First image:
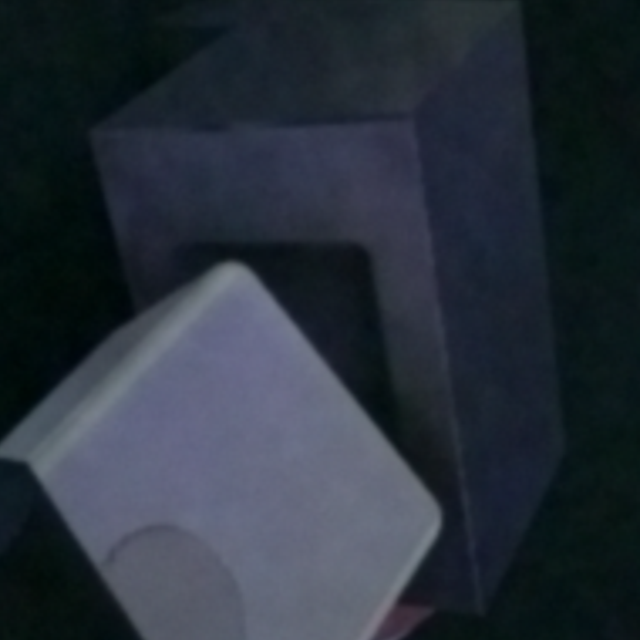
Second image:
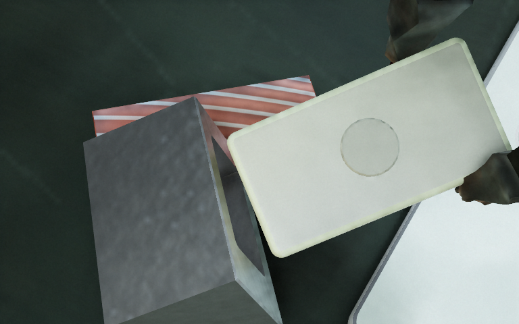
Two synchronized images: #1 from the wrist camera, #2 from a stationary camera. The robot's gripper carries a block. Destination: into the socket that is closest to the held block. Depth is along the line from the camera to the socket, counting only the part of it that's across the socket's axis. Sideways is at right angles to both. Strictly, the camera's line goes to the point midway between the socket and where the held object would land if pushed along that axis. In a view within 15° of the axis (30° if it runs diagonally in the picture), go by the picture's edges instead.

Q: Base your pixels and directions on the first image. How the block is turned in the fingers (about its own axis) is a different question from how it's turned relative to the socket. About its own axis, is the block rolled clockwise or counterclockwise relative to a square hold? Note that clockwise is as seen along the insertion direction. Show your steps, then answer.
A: Across its leading end, its midline runs from [183, 289] to [381, 537]
Square in the fingers, that would run from [208, 279] to [355, 542]
So it's rolled about 13° counterclockwise
So: counterclockwise
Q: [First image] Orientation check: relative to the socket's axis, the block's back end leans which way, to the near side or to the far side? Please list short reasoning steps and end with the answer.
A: If it were straight, the block would be seen about 40° from end-on
It's seen about 49° from end-on
Its back end leans 49 - 40 = 9° to the far side, so its leading end points to the near side
So: far side
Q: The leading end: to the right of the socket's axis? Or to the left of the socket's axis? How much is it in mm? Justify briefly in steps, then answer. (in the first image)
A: Leading end at [284, 416], socket at [295, 397]
Gap along the axis ≈ 4.0 mm
Pushed straight in, it lands at [299, 397]
Its miss has a component of 3.3 px right
Scale that way ≈ 8.96 px/mm
Offset = 3.3 / 8.96 = 0.4 mm
So: right, 0.4 mm
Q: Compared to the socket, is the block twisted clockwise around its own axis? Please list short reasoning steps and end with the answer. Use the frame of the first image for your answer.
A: Across its leading end, its midline runs from [183, 289] to [381, 537]
Matched to the socket, that would run from [246, 275] to [318, 540]
So it's rolled about 29° counterclockwise
So: no
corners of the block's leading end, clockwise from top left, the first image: [126, 326], [247, 248], [454, 512], [316, 559]
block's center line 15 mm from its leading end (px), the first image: [214, 499]
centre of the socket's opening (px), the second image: [237, 205]
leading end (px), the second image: [250, 199]
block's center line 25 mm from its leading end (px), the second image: [331, 166]
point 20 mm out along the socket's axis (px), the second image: [302, 180]
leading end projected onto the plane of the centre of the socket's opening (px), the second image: [237, 204]
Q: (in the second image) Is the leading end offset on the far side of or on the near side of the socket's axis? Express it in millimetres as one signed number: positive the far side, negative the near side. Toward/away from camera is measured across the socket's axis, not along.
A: -0.4
